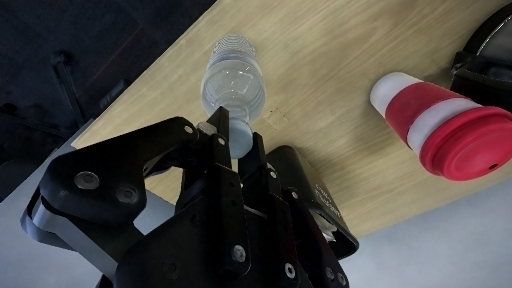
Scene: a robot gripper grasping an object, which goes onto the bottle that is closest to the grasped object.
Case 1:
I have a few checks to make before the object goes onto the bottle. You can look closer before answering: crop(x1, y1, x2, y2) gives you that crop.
crop(190, 70, 290, 170)
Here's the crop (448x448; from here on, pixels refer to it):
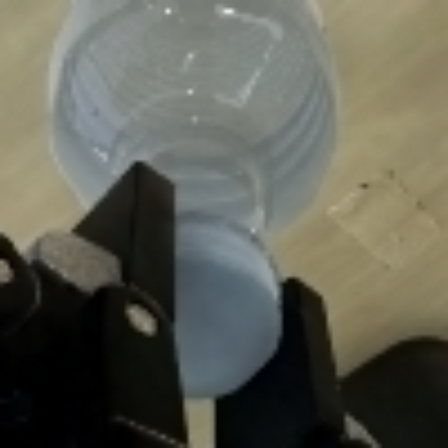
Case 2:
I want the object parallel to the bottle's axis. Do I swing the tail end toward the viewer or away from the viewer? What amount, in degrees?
2 degrees away
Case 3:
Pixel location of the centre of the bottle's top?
(193, 210)
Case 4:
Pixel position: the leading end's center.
(191, 291)
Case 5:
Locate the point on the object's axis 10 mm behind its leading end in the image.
(193, 326)
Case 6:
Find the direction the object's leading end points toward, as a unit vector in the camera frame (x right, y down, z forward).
[-0.13, -0.57, 0.81]
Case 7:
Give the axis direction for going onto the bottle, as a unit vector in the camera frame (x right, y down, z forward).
[-0.07, -0.60, 0.80]
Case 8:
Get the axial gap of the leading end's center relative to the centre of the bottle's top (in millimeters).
26.0
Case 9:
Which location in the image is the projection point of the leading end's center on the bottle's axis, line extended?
(191, 290)
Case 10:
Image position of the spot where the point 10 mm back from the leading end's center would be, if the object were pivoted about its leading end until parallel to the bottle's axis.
(190, 328)
